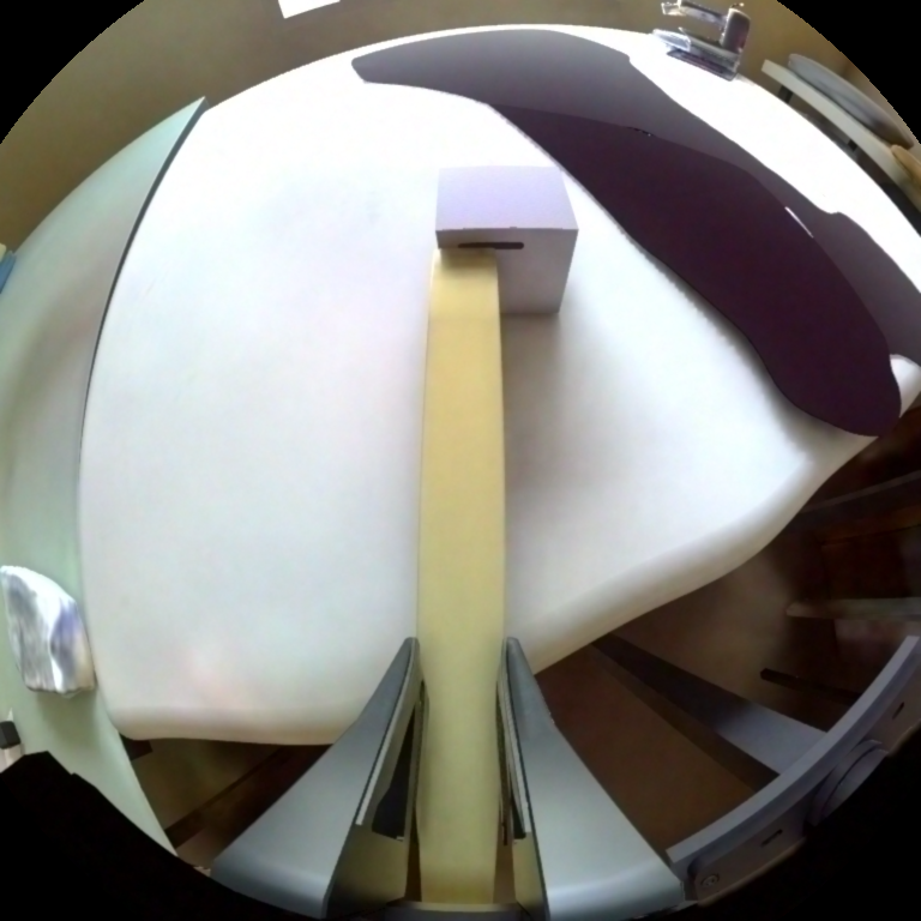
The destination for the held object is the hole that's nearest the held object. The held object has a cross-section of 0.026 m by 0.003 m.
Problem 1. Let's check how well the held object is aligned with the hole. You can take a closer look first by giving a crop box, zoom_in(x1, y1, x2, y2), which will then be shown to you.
zoom_in(330, 200, 550, 420)
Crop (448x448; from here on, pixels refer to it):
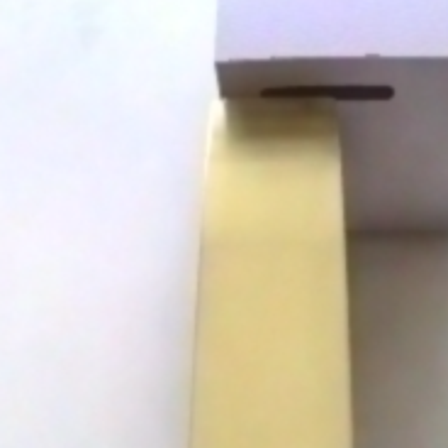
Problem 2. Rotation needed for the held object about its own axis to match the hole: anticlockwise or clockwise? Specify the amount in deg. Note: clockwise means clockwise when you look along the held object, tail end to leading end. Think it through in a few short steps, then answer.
Across its leading end, its midline runs from (210, 104) to (336, 102)
Matched to the hole, that would run from (210, 105) to (336, 101)
So it's rolled about 1° clockwise
Answer: Anticlockwise, 1°
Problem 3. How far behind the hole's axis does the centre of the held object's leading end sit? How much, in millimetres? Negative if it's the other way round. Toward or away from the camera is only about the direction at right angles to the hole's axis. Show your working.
Leading end at (273, 102), hole at (327, 93)
Gap along the axis ≈ 0.6 mm
Pushed straight in, it lands at (273, 100)
Its miss has a component of 5.5 px away from the viewer
Scale that way ≈ 3.42 px/mm
Offset = 5.5 / 3.42 = 1.6 mm
Answer: 1.6
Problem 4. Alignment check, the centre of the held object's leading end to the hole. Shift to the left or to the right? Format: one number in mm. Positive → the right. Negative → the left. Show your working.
Leading end at (273, 102), hole at (327, 93)
Gap along the axis ≈ 0.6 mm
Pushed straight in, it lands at (273, 100)
Its miss has a component of 54.3 px to the left
Scale that way ≈ 4.87 px/mm
Offset = 54.3 / 4.87 = 11.1 mm
Answer: 11.1
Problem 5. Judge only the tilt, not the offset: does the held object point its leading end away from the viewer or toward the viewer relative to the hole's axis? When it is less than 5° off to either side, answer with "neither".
neither
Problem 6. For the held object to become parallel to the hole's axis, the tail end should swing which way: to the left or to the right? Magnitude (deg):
Right, 1°
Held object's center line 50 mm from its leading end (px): (271, 300)
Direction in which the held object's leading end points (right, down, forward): [0.01, -0.96, 0.27]
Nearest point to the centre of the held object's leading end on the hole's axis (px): (327, 95)
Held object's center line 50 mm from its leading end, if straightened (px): (275, 301)
